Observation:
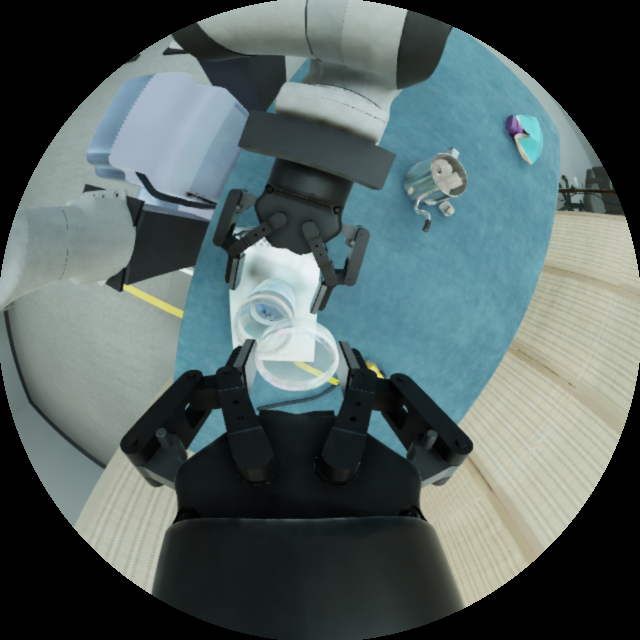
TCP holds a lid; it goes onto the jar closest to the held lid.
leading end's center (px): (296, 353)
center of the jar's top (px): (261, 330)
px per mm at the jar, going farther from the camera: 1.1
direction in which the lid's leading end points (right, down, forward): [-0.07, -0.49, 0.87]
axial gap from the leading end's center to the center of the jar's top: 37.9 mm
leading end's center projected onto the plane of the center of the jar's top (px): (297, 332)

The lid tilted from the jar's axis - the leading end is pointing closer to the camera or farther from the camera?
closer

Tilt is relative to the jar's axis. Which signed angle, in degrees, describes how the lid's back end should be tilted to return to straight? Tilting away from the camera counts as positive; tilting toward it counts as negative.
-10°
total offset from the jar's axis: 30.1 mm
